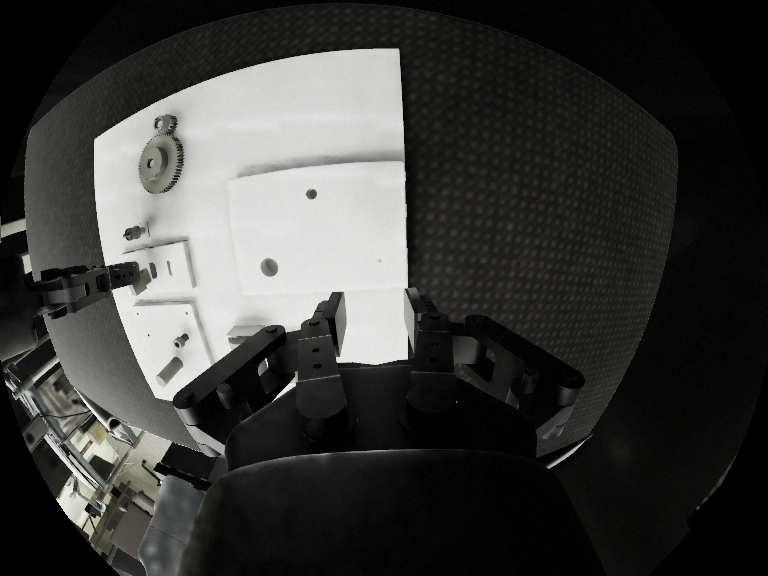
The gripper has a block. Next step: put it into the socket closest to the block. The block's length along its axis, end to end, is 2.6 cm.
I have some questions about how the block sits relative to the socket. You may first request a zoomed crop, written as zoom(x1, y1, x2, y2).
zoom(100, 230, 200, 330)
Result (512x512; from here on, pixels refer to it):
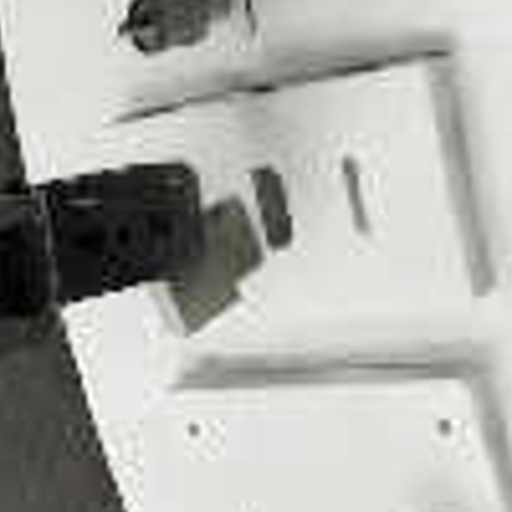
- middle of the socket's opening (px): (273, 207)
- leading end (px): (246, 230)
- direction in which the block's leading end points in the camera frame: [0.19, -0.48, 0.86]
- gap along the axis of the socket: 6 mm
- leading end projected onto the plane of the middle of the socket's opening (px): (264, 222)
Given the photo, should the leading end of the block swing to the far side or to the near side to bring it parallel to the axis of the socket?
far side
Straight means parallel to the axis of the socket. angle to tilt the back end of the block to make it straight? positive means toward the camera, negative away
+16°
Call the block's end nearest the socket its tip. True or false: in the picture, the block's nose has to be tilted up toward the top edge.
False
